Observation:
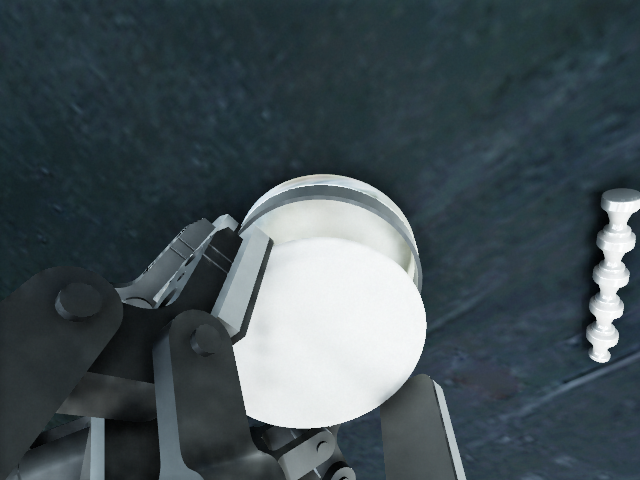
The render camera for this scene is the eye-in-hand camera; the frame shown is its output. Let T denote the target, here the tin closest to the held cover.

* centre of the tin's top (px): (322, 285)
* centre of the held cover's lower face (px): (315, 340)
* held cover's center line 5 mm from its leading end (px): (317, 350)
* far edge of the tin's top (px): (314, 353)
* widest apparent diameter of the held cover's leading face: 225 px
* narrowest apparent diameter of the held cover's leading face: 185 px
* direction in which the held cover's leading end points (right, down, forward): [-0.12, -0.37, 0.92]
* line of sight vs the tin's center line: 38 deg
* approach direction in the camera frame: [0.08, -0.51, 0.86]
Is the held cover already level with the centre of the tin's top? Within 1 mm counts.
no
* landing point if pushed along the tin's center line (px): (320, 296)
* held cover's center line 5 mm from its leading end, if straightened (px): (314, 351)
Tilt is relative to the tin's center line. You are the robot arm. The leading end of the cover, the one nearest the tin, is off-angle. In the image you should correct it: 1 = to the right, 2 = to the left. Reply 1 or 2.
1
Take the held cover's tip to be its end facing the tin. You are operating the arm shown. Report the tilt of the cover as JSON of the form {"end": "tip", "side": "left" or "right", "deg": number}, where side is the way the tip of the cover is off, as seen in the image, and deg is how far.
{"end": "tip", "side": "left", "deg": 10}
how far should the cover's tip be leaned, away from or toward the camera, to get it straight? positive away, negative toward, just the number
-10°
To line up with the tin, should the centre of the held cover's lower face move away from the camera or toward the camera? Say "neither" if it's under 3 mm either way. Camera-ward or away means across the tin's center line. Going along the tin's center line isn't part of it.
toward
